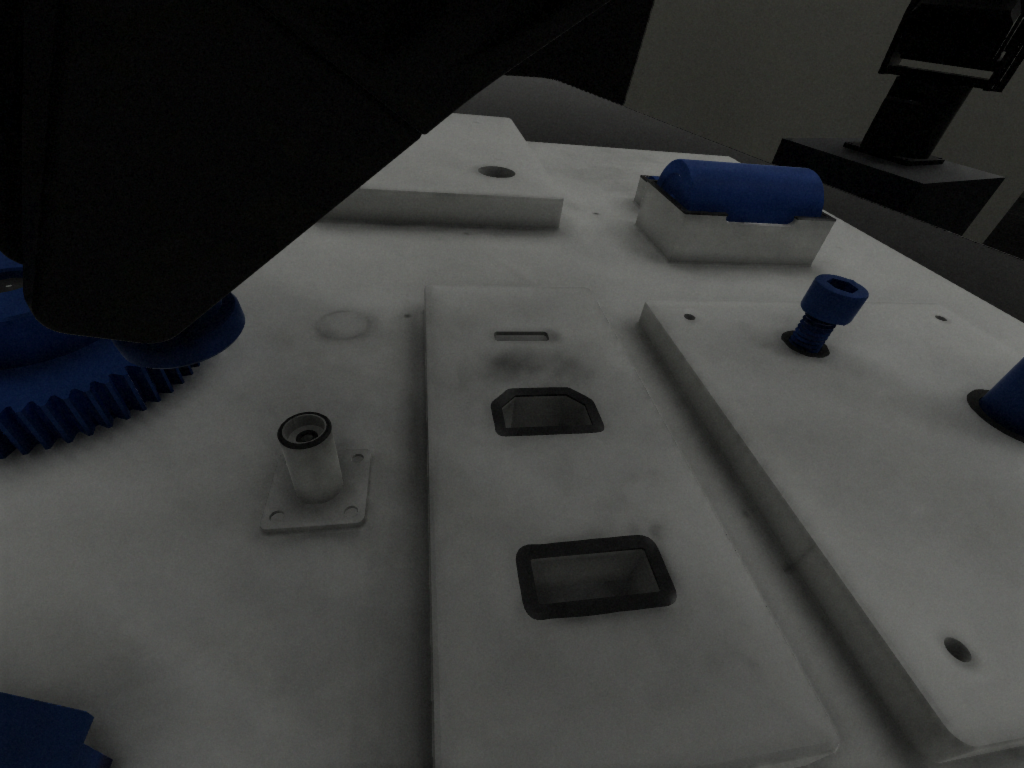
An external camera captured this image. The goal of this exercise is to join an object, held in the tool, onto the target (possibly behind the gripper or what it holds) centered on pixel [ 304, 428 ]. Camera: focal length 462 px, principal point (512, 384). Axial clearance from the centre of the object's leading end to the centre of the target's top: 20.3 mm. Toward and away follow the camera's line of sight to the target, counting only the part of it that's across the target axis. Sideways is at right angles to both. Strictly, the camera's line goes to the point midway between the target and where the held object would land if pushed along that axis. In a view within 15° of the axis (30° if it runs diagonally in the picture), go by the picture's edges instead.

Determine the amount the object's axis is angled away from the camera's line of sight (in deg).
58°

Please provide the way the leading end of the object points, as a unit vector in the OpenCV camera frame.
[-0.04, 0.71, 0.71]

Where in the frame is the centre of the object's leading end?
(187, 333)

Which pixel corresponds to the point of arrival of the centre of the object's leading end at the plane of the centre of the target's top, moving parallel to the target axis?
(231, 439)

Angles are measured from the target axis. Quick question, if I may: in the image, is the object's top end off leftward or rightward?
It is off 5° leftward.

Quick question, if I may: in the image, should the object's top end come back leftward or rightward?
It should come back 5° rightward.

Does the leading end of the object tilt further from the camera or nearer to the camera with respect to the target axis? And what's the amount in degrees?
further, 2°
